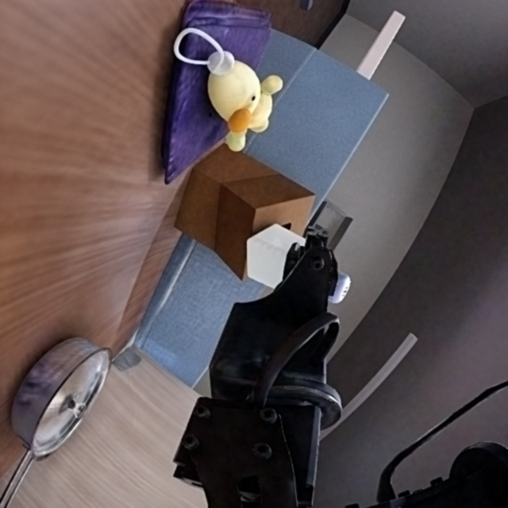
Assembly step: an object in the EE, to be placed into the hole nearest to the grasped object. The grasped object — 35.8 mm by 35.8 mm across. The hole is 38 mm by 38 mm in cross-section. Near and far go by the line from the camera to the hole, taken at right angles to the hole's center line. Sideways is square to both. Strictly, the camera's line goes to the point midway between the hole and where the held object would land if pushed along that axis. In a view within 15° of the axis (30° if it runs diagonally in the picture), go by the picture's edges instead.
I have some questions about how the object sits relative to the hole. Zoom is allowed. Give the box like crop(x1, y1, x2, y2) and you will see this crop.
crop(180, 200, 370, 390)
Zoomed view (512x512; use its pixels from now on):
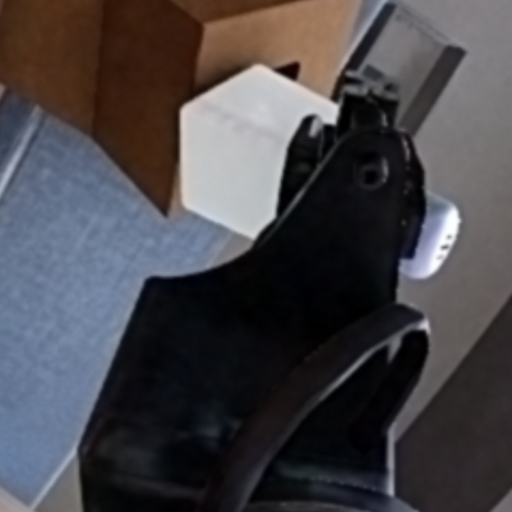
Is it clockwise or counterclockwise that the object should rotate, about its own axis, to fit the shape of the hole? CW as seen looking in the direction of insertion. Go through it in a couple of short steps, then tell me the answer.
Across its leading end, its midline runs from (217, 179) to (218, 81)
Matched to the hole, that would run from (214, 181) to (221, 79)
So it's rolled about 4° counterclockwise
Answer: clockwise
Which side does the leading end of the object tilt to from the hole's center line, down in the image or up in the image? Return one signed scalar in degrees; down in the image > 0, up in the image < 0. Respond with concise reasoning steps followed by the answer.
Leading end at (217, 132)
50 mm back along its center line: (361, 204)
If it were straight, that would be at (337, 240)
The difference has a component of 42.5 px up in the image
At about 3.82 px/mm, that's 42.5 / 3.82 = 11.1 mm
Its tail end leans asin(11.1 / 50) = 13° that way, so its leading end points down in the image
Answer: 13
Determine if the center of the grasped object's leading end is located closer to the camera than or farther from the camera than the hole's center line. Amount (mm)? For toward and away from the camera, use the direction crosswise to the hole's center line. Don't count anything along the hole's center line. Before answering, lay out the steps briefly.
Leading end at (217, 132), hole at (248, 121)
Gap along the axis ≈ 6.2 mm
Pushed straight in, it lands at (205, 121)
Its miss has a component of 32.6 px closer to the camera
Scale that way ≈ 1.73 px/mm
Offset = 32.6 / 1.73 = 18.8 mm
Answer: closer, 18.8 mm
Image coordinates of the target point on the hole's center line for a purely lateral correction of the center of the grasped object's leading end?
(260, 132)
